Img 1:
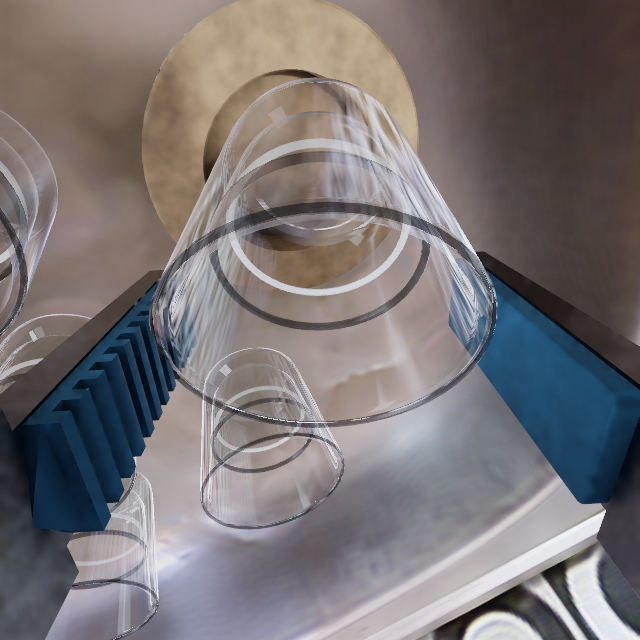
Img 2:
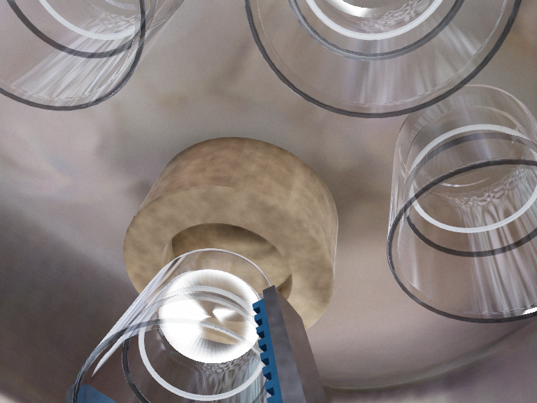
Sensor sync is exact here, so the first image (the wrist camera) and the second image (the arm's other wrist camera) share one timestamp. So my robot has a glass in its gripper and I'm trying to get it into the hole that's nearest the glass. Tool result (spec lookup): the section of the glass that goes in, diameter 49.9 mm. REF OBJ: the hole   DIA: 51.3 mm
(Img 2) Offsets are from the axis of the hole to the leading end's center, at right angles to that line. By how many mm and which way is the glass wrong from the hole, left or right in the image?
0.8 mm left

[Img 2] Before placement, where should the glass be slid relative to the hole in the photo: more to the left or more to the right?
It should be slid more to the right.

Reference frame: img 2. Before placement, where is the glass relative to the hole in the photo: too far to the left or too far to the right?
It's too far to the left.

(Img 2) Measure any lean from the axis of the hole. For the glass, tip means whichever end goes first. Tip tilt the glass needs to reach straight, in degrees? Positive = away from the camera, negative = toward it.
-20°

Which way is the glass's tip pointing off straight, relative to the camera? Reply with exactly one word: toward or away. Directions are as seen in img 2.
away

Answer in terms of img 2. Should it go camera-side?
Yes.

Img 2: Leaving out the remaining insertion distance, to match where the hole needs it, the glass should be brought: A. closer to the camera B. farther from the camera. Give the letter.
A

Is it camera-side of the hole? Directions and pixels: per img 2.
No.
